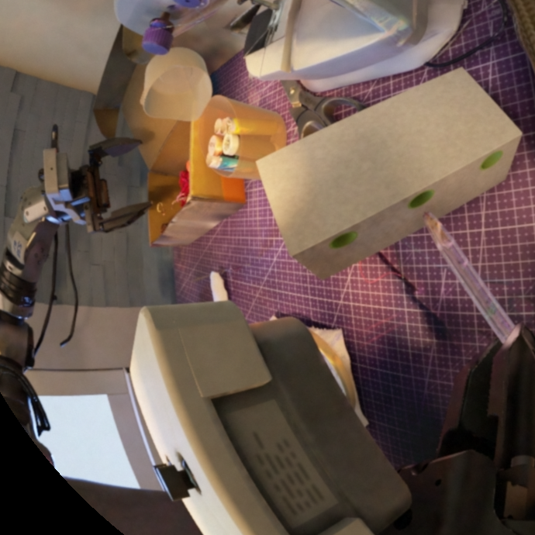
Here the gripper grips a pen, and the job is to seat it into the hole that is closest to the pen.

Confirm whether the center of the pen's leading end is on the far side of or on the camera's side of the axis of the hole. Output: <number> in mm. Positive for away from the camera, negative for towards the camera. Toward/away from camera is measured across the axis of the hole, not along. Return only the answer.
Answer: +10

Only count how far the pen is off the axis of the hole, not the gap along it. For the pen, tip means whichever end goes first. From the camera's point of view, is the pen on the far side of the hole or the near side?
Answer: The far side
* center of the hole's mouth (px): (421, 199)
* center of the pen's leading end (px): (424, 212)
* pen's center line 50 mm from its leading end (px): (487, 304)
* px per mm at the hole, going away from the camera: 0.9
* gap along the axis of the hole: 2 mm
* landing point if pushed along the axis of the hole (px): (422, 208)
